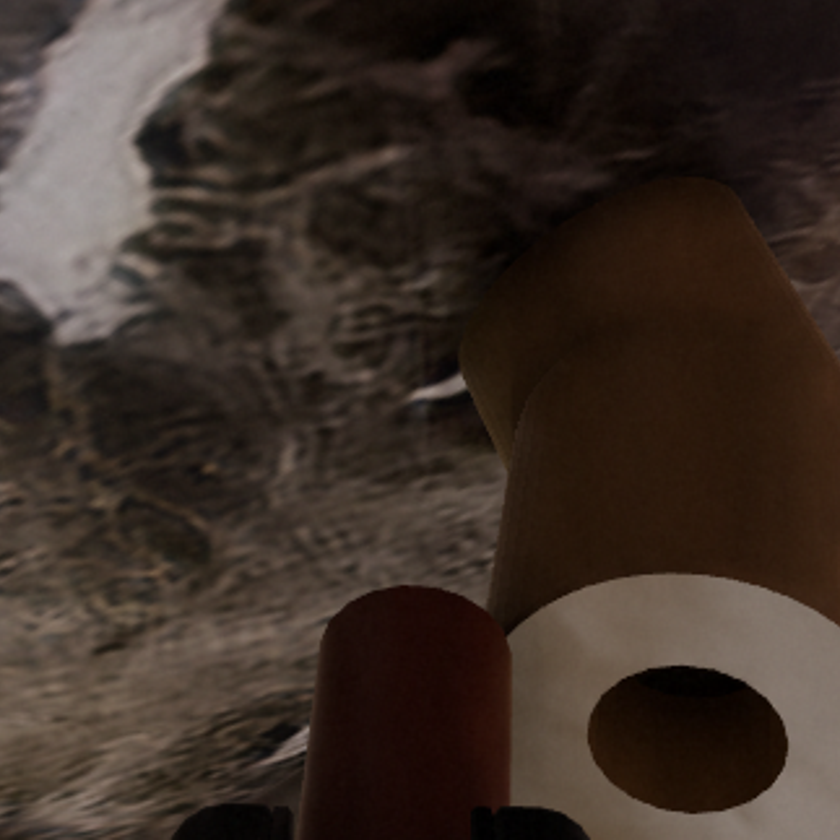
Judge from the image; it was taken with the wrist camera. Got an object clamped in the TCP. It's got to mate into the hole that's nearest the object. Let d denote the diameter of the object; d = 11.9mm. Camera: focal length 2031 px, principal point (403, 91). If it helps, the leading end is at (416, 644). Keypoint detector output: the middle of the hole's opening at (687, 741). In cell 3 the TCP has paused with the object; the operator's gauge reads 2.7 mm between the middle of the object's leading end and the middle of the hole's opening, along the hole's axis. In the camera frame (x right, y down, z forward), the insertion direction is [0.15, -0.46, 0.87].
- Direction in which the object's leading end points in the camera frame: [0.05, -0.48, 0.88]
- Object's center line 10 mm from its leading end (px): (408, 768)
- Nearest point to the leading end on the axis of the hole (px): (685, 772)
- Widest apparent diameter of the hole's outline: 201 px
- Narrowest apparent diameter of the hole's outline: 146 px
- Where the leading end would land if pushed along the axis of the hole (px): (422, 615)
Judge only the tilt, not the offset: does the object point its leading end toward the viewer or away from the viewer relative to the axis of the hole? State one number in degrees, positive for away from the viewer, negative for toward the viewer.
-0.5
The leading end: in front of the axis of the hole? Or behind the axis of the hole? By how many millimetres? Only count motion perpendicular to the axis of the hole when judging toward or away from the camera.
7.4 mm in front
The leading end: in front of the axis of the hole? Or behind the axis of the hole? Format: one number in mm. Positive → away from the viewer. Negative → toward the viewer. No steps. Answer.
-7.4
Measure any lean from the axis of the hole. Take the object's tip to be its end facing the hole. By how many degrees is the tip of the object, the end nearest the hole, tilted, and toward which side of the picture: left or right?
5.6° to the left
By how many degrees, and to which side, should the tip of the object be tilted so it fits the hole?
5.6° to the right
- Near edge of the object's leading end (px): (421, 571)
